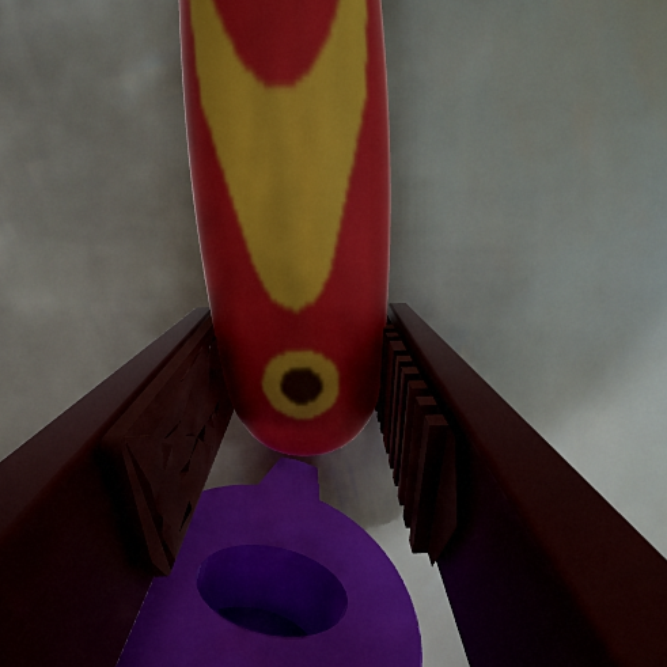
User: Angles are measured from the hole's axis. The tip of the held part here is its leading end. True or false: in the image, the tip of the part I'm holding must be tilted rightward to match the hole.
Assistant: False
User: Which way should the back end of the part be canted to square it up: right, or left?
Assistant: It should be canted right.
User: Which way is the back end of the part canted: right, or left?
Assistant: It's canted left.
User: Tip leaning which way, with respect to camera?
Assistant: Away from the camera.
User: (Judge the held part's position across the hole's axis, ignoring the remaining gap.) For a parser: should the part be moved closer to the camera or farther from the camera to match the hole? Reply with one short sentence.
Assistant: It should be moved closer to the camera.
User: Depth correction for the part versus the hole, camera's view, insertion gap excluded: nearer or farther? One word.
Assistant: nearer
